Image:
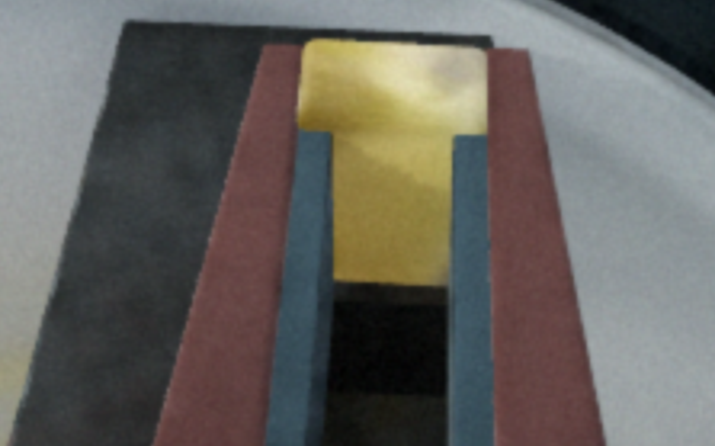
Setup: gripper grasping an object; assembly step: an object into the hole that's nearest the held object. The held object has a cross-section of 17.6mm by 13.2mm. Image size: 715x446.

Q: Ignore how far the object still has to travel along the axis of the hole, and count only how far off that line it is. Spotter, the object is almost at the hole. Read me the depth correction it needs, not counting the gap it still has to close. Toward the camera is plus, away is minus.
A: +9 mm
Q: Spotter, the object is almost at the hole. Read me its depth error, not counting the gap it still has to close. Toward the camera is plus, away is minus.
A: -9 mm
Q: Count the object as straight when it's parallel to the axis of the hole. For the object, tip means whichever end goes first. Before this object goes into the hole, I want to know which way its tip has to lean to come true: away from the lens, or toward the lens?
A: Toward the lens
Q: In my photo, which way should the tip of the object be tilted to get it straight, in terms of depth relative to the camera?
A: Toward the camera
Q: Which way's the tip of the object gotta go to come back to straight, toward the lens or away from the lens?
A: Toward
